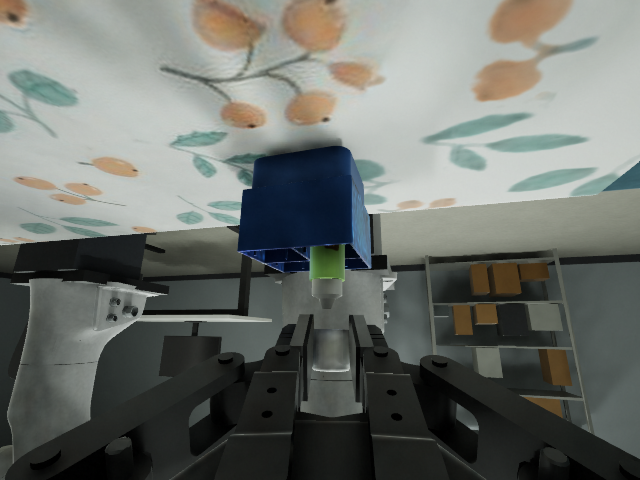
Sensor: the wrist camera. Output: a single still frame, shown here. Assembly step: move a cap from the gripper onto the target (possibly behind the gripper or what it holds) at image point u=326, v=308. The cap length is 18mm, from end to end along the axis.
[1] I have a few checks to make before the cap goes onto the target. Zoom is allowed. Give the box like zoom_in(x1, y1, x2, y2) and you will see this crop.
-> zoom_in(290, 280, 390, 380)
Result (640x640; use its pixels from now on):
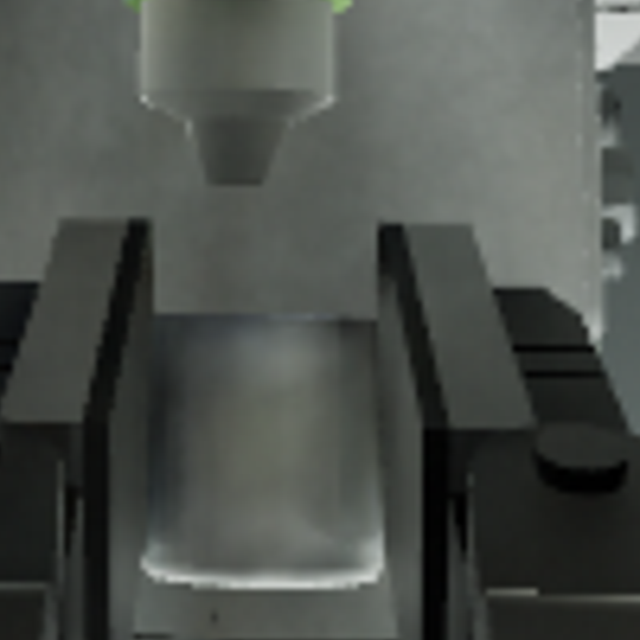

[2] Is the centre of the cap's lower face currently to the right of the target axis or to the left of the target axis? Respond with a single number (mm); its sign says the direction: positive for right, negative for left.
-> 2.1

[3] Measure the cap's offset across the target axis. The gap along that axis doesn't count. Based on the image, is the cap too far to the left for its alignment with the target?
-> No

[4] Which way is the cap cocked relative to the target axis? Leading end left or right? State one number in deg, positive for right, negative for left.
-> 0

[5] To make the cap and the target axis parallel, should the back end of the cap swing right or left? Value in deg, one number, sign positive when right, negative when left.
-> 0

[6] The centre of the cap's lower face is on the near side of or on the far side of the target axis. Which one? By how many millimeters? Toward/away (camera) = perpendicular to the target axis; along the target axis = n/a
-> Can't tell exactly from this view: probably between 6.0 mm to the near side and 22.0 mm to the far side. A closer look or another angle would help.
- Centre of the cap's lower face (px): (263, 318)
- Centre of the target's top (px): (236, 183)
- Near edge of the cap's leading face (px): (264, 314)
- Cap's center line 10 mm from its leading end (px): (262, 457)
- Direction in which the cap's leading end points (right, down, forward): [0.01, -0.95, 0.30]
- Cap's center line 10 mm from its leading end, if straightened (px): (263, 456)
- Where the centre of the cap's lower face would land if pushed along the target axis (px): (263, 186)
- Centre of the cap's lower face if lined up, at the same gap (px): (235, 318)
